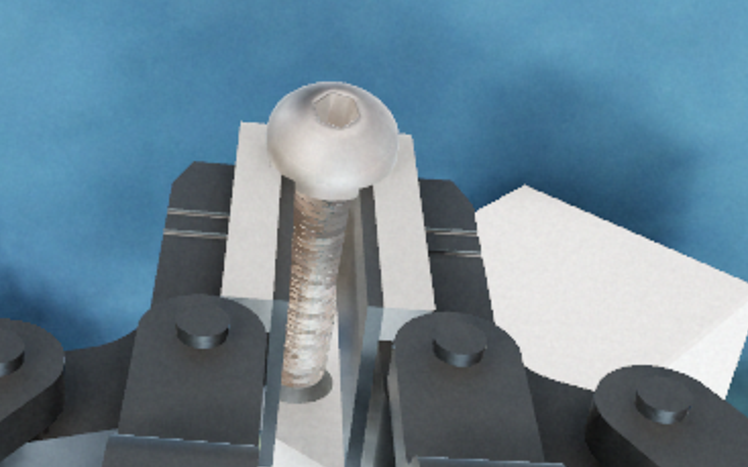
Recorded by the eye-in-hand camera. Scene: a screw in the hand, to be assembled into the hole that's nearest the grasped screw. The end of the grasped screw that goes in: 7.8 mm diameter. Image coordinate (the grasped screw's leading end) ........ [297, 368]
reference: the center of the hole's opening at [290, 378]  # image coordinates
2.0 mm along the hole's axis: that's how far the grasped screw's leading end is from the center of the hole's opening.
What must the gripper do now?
Tilt the screw's back end 25.4 degrees away from the viewer, pivoting on its leading end. Then slide it straight in.
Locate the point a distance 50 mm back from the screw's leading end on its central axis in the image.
[332, 136]
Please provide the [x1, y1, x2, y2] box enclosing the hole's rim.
[248, 354, 333, 403]
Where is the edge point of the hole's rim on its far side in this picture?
[294, 355]
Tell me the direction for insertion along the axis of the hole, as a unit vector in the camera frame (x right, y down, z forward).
[-0.12, 0.84, 0.54]
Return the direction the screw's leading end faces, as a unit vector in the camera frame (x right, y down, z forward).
[-0.07, 0.53, 0.85]
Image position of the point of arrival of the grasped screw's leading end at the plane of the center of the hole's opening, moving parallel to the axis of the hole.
[295, 380]
